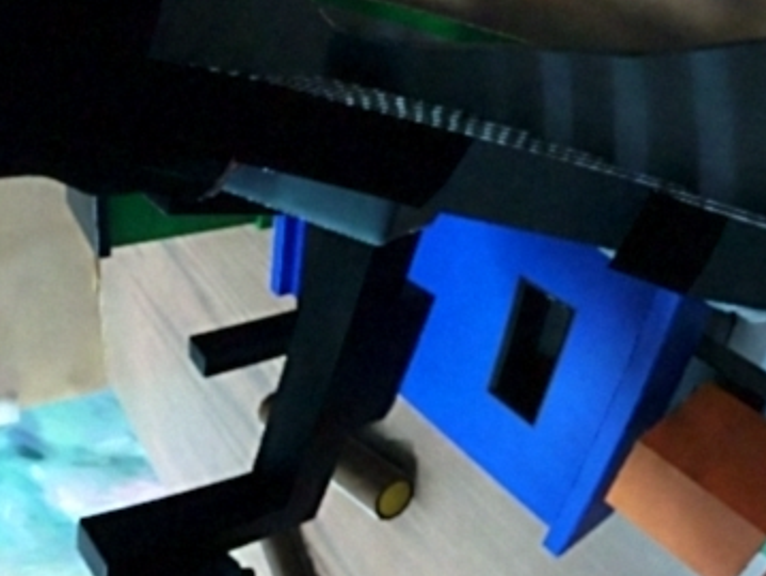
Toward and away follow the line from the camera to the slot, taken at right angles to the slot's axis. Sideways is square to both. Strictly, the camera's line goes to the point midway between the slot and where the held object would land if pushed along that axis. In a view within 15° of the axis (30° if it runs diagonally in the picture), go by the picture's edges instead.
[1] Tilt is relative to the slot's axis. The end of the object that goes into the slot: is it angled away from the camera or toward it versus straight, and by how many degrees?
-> Away from the camera, 14°
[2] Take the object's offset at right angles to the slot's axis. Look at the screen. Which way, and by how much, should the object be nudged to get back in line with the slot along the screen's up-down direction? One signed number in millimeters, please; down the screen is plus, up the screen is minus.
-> +9 mm
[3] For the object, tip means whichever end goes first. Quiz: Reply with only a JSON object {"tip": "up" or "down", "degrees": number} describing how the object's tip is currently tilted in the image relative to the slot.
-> {"tip": "down", "degrees": 3}
